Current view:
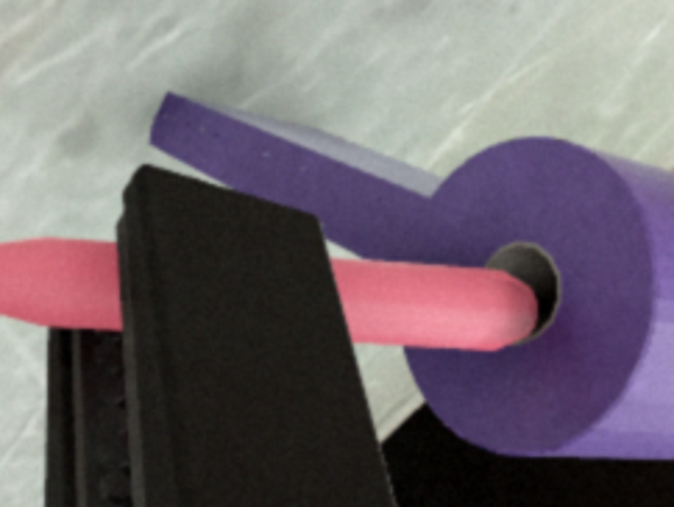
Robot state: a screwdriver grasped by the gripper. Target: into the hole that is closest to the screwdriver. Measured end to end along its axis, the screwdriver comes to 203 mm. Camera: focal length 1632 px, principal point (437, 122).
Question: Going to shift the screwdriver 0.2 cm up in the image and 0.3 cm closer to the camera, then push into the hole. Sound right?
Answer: Not yet. That move goes the wrong way. Swing the screwdriver's back end 2.4 degrees up in the image and 10.5 degrees closer to the camera, pivoting on its leading end. Shift the screwdriver 0.2 cm up in the image and 0.3 cm farther from the camera. Then slide it straight in.
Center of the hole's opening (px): (518, 292)
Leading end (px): (518, 311)
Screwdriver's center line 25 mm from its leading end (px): (362, 298)
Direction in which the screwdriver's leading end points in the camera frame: [0.75, 0.14, 0.64]
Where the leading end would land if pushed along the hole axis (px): (531, 313)
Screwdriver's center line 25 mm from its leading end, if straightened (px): (390, 293)
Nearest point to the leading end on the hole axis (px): (504, 290)
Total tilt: 10.7 degrees
